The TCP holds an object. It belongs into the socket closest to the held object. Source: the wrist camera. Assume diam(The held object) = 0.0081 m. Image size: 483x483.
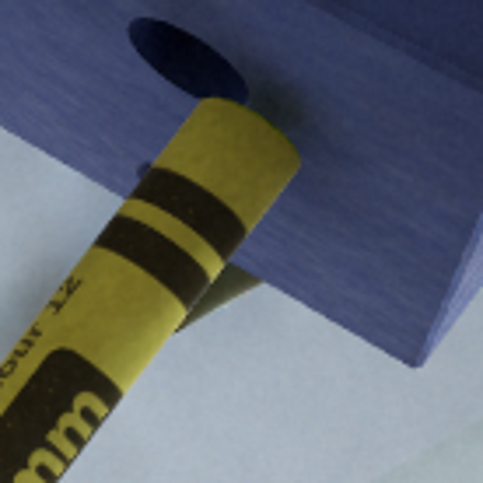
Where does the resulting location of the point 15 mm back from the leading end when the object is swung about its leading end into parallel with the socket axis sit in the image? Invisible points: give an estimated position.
(121, 308)
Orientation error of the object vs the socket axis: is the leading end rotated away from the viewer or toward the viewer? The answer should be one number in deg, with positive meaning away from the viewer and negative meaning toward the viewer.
-2
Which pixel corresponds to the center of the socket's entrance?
(187, 63)
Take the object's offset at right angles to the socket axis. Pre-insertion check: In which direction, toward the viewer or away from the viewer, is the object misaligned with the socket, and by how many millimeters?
Toward the viewer, 2.4 mm
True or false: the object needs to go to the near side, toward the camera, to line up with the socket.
False
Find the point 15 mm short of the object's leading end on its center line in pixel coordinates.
(117, 307)
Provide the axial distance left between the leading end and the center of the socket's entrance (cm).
0.22 cm
